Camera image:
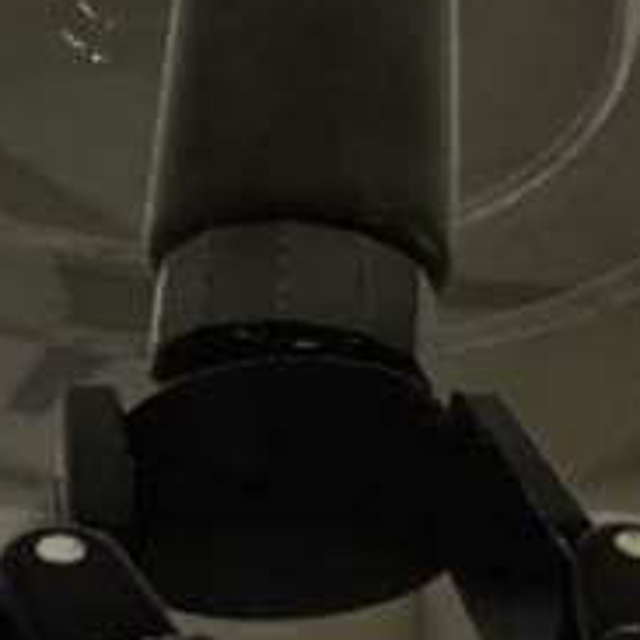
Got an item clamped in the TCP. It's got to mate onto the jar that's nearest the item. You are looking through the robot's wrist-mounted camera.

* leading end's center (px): (280, 438)
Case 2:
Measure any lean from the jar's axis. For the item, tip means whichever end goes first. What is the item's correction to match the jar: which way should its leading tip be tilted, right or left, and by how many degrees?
Right, 8.6 degrees
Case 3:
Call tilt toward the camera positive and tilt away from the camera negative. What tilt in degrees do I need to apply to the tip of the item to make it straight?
+6.3°
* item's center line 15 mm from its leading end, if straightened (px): (269, 553)
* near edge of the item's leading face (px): (284, 350)
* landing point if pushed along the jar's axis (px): (286, 369)
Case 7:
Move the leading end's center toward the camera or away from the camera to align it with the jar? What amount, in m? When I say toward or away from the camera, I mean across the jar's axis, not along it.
away, 0.0039 m
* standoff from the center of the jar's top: 0.0092 m
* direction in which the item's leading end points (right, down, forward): [0.00, -0.90, 0.43]
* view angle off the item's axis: 63.3°
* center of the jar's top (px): (289, 382)
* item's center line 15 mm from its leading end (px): (288, 549)
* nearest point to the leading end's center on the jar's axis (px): (283, 449)
